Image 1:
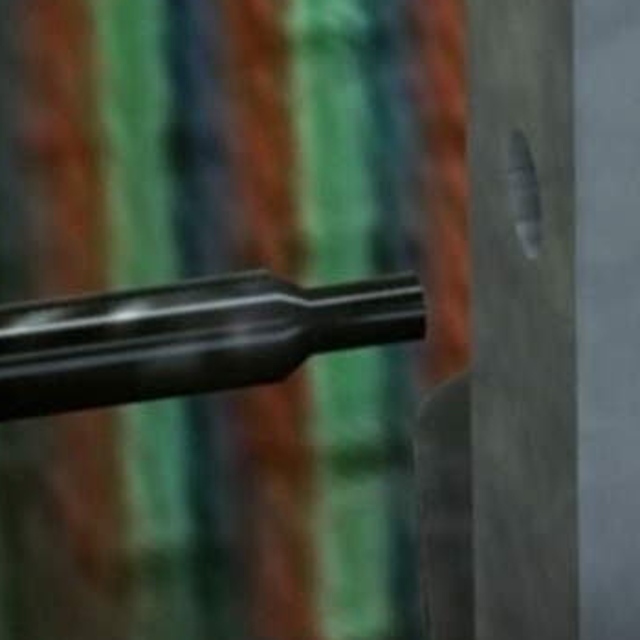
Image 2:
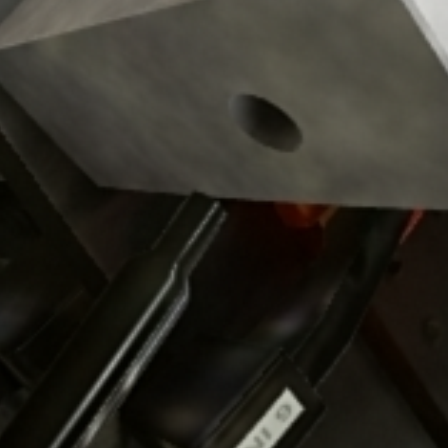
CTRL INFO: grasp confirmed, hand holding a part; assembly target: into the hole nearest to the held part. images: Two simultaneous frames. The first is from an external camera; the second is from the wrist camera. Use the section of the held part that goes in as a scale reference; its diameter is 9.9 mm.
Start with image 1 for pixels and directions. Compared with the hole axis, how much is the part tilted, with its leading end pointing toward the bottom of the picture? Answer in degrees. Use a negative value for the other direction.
0

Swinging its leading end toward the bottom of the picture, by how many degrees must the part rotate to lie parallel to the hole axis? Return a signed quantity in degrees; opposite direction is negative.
0
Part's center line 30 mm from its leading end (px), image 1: x=81, y=352
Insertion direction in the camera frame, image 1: [0.97, -0.12, 0.23]
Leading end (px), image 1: x=417, y=306

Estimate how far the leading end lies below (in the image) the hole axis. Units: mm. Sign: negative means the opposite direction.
+8.5

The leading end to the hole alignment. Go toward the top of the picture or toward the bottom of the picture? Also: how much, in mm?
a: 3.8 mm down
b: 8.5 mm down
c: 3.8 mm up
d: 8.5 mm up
d
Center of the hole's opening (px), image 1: x=524, y=194
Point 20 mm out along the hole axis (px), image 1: x=302, y=222
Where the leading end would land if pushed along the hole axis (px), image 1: x=538, y=290

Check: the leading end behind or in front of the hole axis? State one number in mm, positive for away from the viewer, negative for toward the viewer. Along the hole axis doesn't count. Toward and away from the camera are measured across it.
-0.5
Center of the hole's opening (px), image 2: x=264, y=123
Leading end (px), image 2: x=208, y=204
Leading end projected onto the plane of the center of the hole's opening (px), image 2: x=247, y=145
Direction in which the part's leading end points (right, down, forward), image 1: [0.96, -0.13, 0.23]

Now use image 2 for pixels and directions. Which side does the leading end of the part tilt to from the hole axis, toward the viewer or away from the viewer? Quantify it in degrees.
0°

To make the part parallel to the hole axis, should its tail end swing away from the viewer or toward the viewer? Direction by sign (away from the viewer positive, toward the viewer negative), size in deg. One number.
0
